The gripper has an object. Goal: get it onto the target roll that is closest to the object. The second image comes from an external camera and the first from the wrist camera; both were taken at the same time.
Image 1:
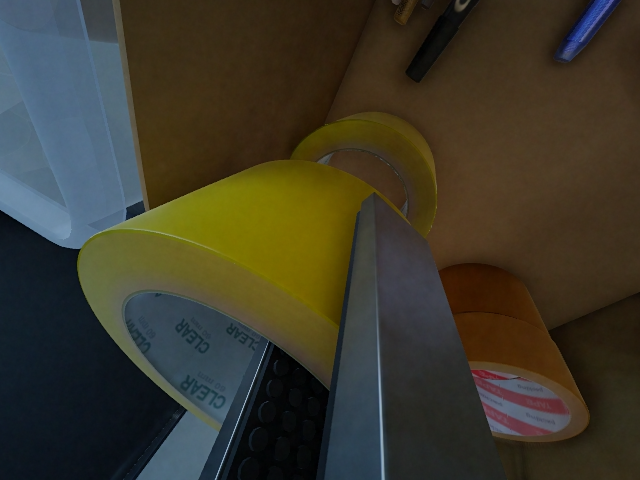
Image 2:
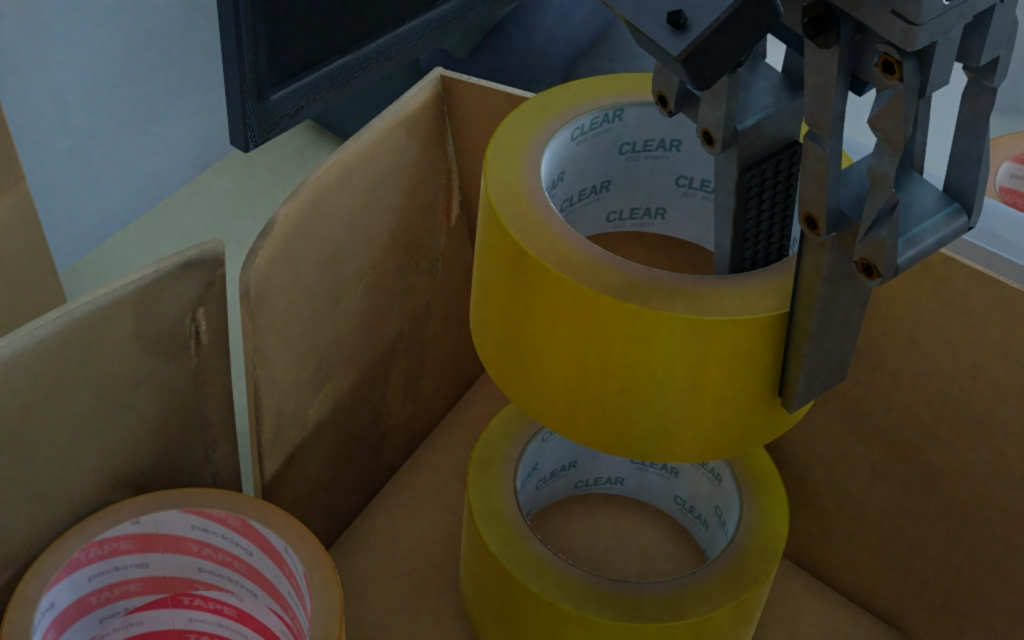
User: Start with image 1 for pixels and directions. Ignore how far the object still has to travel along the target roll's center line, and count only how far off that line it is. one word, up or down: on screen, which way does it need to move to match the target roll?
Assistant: up
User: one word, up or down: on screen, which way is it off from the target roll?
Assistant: down
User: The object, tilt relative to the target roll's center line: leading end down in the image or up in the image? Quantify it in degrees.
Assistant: down, 1 degree
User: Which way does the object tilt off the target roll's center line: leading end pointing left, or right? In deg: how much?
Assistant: left, 1 degree
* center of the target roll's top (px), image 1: (350, 206)
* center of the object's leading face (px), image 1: (306, 275)
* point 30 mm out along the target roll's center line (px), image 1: (338, 223)
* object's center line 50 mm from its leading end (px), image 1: (250, 363)
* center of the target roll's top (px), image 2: (628, 487)
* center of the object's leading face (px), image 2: (647, 325)
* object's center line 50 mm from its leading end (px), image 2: (674, 209)
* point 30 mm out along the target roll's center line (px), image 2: (639, 434)
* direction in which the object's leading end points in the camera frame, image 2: [-0.09, 0.72, 0.69]
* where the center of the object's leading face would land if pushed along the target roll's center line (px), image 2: (615, 481)
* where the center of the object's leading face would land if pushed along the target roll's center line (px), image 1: (348, 212)
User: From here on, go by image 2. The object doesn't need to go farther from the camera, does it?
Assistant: No, it doesn't.
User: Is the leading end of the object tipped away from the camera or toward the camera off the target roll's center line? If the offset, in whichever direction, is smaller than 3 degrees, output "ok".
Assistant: ok
